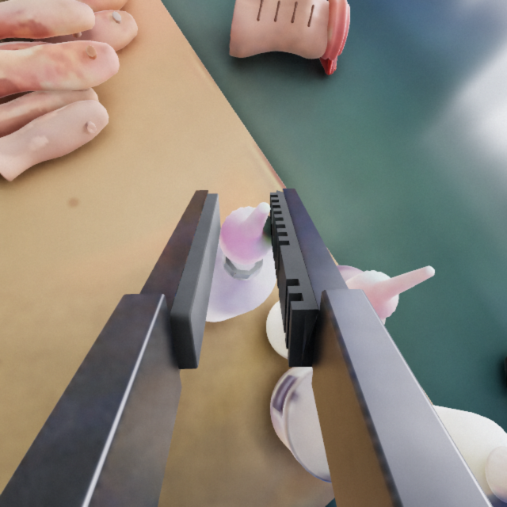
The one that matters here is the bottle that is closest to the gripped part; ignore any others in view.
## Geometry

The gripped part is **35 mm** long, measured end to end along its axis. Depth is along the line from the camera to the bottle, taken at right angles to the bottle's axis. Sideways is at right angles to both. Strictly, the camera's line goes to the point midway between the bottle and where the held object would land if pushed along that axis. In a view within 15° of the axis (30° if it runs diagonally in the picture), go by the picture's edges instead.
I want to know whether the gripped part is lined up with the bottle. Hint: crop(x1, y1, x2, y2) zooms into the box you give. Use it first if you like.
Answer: crop(160, 150, 310, 300)
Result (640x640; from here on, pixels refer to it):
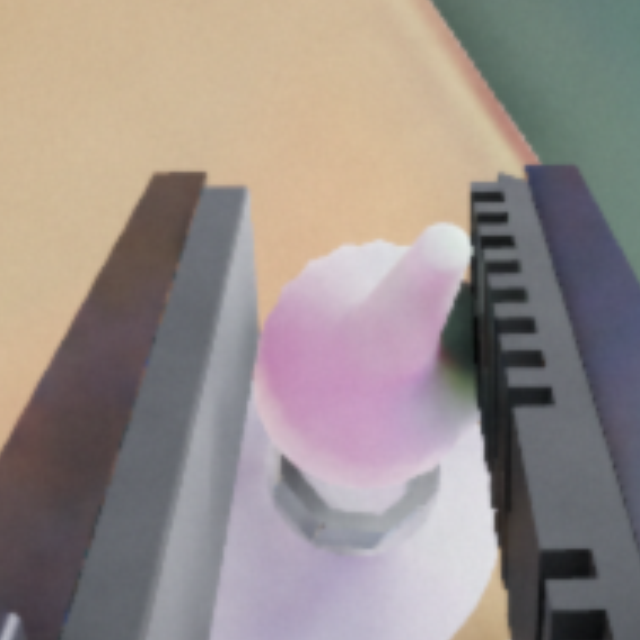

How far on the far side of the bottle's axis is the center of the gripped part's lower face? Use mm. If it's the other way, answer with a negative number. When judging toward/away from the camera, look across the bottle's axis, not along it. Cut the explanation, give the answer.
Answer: 4.5

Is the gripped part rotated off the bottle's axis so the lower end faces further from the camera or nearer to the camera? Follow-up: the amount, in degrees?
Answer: Further, 7°

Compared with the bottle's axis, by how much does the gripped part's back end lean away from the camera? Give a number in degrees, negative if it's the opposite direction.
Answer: -7
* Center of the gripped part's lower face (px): [361, 382]
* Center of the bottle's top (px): [360, 453]
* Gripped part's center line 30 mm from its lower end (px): [422, 271]
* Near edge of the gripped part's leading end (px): [315, 481]
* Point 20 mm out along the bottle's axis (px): [403, 366]
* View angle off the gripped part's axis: 13°
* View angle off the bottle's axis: 18°
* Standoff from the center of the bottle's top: 2.2 mm
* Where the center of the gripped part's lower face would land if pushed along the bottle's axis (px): [357, 391]
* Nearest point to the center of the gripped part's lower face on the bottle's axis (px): [364, 445]
